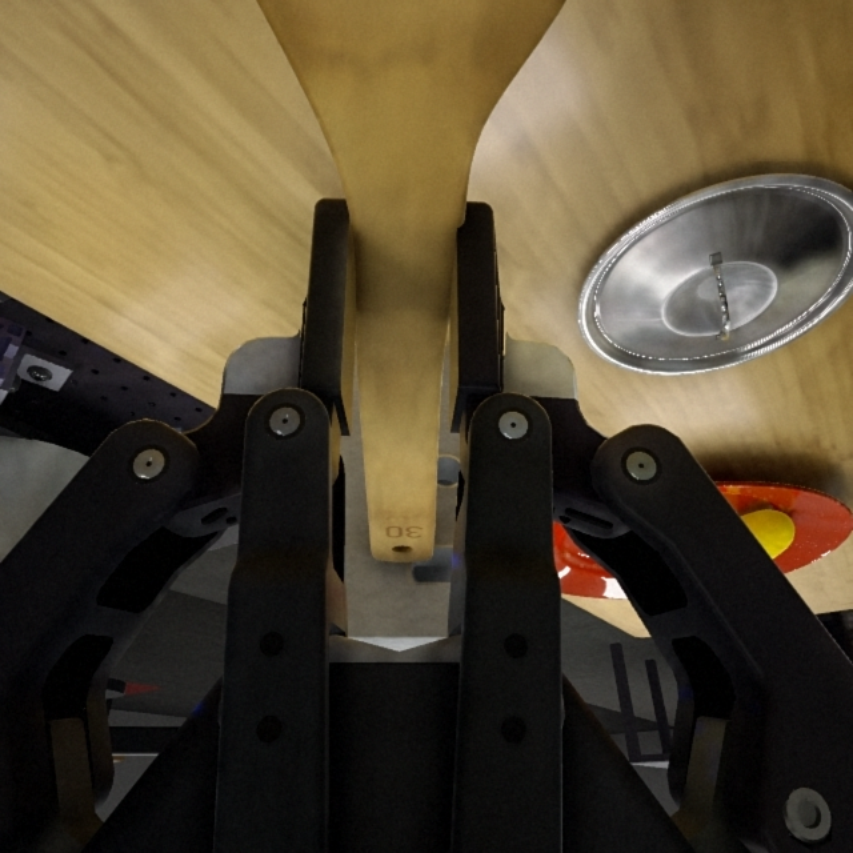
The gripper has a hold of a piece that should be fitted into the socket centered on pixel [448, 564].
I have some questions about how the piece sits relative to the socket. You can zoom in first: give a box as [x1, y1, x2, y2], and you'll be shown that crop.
[270, 410, 530, 670]
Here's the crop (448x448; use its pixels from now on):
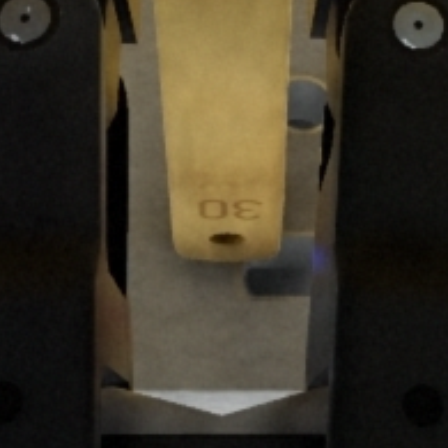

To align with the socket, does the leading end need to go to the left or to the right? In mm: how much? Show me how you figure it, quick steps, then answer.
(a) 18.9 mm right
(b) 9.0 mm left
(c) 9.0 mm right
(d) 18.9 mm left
Leading end at x=227, y=245, socket at x=306, y=265
Gap along the axis ≈ 0.7 mm
Pushed straight in, it lands at x=227, y=246
Its miss has a component of 79.6 px to the left
Scale that way ≈ 4.22 px/mm
Offset = 79.6 / 4.22 = 18.9 mm
Answer: a

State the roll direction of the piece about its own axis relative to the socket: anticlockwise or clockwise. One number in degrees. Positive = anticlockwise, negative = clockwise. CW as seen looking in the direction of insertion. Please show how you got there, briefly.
Across its leading end, its midline runs from x=194, y=244 to x=260, y=245
Matched to the socket, that would run from x=194, y=244 to x=260, y=245
So it's rolled about 0°
Answer: 0

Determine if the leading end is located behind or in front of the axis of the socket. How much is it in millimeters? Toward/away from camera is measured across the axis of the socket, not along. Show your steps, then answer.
Leading end at x=227, y=245, socket at x=306, y=265
Gap along the axis ≈ 0.7 mm
Pushed straight in, it lands at x=227, y=246
Its miss has a component of 13.9 px away from the viewer
Scale that way ≈ 4.07 px/mm
Offset = 13.9 / 4.07 = 3.4 mm
Answer: behind, 3.4 mm

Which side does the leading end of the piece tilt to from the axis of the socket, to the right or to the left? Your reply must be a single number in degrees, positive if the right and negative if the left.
0

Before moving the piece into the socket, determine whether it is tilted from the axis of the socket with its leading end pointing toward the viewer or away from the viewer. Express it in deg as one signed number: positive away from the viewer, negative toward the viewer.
-1

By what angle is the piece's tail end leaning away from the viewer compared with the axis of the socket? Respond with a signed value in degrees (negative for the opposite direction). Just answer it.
1

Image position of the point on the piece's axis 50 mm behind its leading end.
x=227, y=153

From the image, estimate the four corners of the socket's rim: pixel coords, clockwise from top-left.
x=244, y=235, x=366, y=236, x=369, y=296, x=244, y=296

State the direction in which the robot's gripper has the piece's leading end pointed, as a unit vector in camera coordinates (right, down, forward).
[-0.03, 0.54, 0.84]

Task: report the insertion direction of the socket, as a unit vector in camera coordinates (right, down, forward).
[-0.03, 0.52, 0.85]

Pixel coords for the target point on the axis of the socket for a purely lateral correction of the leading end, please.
x=306, y=264
